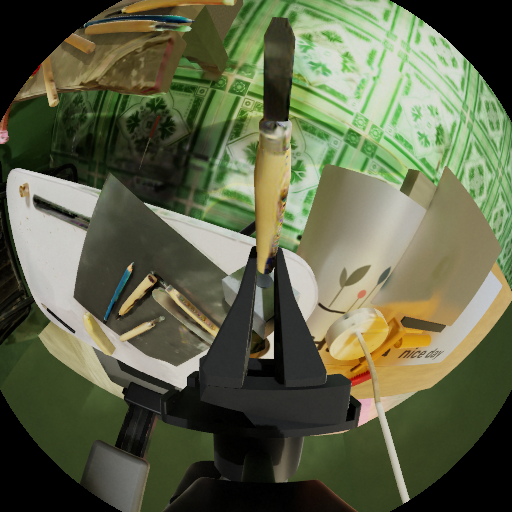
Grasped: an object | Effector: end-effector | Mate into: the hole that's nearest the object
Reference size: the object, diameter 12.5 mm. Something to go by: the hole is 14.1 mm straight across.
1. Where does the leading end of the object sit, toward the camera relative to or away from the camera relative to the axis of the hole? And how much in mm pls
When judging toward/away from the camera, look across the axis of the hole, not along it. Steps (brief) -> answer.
Leading end at (265, 266), hole at (264, 281)
Gap along the axis ≈ 13.4 mm
Pushed straight in, it lands at (264, 278)
Its miss has a component of 2.7 px away from the camera
Scale that way ≈ 0.98 px/mm
Offset = 2.7 / 0.98 = 2.8 mm
Final answer: away, 2.8 mm

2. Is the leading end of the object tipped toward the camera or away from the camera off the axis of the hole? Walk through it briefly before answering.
If it were straight, the object would be seen about 44° from end-on
It's seen about 20° from end-on
Its back end leans 44 - 20 = 24° toward the camera, so its leading end points away from the camera
Final answer: away
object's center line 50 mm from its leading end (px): (268, 232)
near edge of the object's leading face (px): (264, 274)
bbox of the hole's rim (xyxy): [254, 274, 273, 288]
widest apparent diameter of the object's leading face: 17 px
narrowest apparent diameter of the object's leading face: 16 px
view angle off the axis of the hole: 40°
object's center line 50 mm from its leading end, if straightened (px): (269, 205)
